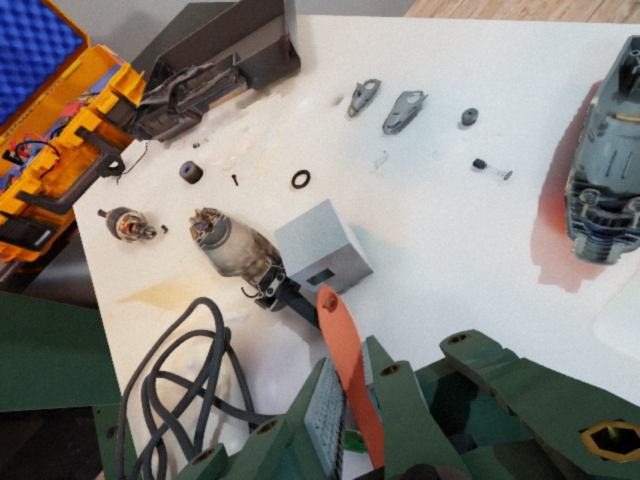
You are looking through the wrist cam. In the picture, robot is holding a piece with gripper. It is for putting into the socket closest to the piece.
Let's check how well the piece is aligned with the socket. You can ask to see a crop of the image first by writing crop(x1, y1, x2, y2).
crop(260, 260, 380, 380)
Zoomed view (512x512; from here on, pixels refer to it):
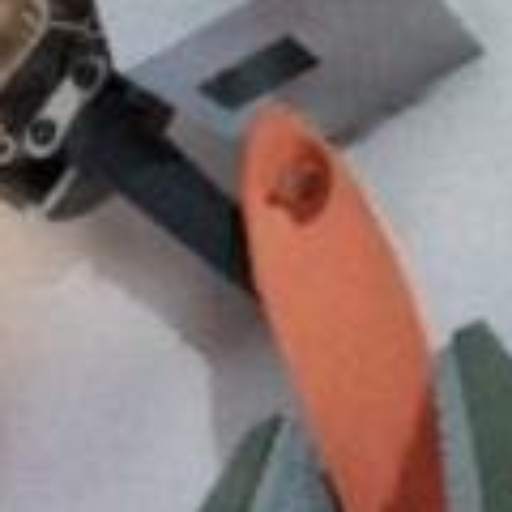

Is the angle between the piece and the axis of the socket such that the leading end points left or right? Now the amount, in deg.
right, 2°

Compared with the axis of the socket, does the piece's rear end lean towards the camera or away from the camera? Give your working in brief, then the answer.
If it were straight, the piece would be seen about 66° from end-on
It's seen about 53° from end-on
Its rear end leans 66 - 53 = 13° towards the camera, so its leading end points away from the camera
Answer: towards

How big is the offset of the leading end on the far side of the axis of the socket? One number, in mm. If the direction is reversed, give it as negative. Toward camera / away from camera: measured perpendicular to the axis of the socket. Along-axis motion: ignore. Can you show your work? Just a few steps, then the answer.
Leading end at (280,125), socket at (258,75)
Gap along the axis ≈ 7.6 mm
Pushed straight in, it lands at (265,84)
Its miss has a component of 11.1 px away from the camera
Scale that way ≈ 2.78 px/mm
Offset = 11.1 / 2.78 = 4.0 mm
Answer: +4.0

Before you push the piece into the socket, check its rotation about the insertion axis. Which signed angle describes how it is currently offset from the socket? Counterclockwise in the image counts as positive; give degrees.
-8°

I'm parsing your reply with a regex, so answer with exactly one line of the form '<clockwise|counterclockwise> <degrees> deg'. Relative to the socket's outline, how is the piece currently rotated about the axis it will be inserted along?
clockwise 8 deg

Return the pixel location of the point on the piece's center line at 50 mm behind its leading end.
(378,426)

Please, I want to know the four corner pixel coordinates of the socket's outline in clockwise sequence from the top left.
(191,87), (288,34), (322,63), (231,112)

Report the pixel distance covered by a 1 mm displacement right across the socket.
6.3

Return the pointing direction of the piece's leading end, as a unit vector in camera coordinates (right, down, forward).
[-0.23, -0.64, 0.73]

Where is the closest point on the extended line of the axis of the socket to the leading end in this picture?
(274,116)
